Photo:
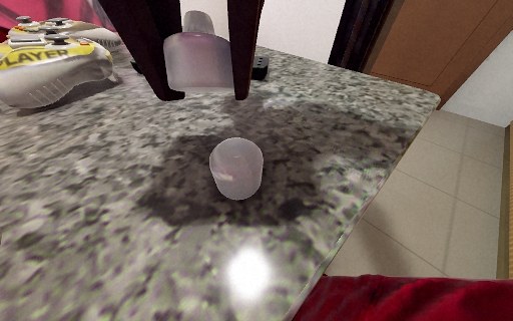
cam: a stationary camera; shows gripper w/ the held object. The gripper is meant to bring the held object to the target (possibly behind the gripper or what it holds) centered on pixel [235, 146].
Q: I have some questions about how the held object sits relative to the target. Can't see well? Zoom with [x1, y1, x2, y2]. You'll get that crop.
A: [30, 0, 300, 270]
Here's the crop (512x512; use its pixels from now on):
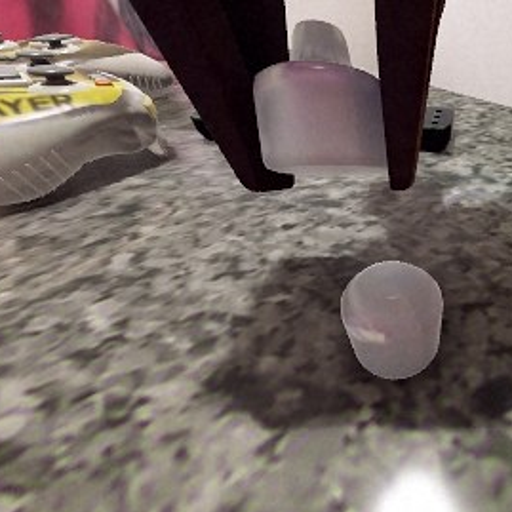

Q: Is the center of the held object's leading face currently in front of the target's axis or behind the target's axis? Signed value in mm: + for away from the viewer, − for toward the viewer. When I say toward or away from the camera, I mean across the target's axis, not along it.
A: -3.7

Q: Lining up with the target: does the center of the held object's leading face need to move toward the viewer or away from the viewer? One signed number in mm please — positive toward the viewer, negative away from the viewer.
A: -3.7

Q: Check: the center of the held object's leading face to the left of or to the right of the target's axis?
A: left

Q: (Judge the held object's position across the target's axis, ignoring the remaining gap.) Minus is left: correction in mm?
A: 7.8 mm

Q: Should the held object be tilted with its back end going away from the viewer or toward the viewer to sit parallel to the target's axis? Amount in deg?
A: toward, 27 deg

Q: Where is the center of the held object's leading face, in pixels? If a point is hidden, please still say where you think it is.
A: [334, 171]

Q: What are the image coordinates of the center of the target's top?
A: [389, 278]

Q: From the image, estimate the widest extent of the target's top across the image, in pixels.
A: 63 px

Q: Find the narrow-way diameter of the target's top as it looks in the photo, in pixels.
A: 42 px

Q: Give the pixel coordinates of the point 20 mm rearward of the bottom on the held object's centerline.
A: [319, 37]

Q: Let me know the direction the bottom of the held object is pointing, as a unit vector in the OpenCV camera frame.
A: [0.02, 0.94, 0.33]

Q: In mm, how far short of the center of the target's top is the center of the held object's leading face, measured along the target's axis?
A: 31.1 mm

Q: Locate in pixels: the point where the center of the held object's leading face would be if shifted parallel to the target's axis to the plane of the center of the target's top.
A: [361, 292]
